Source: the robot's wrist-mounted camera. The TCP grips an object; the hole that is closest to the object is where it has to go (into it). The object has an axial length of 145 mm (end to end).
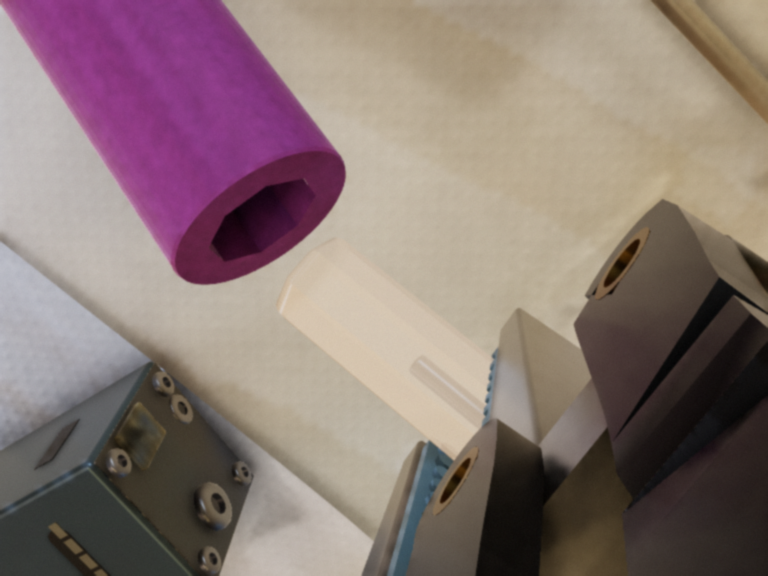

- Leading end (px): (306, 273)
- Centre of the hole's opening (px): (263, 221)
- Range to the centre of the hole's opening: 13.7 cm
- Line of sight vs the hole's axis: 64°
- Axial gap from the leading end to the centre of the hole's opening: 6.6 mm
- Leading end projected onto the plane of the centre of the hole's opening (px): (283, 241)
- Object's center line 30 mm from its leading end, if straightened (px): (418, 431)
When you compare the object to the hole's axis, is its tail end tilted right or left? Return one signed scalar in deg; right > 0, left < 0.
+14
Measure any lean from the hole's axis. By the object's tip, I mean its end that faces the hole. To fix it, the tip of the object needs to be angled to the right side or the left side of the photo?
It needs to be angled to the right side.
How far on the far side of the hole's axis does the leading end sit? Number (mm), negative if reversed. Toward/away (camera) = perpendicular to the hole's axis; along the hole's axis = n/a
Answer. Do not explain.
+10.4
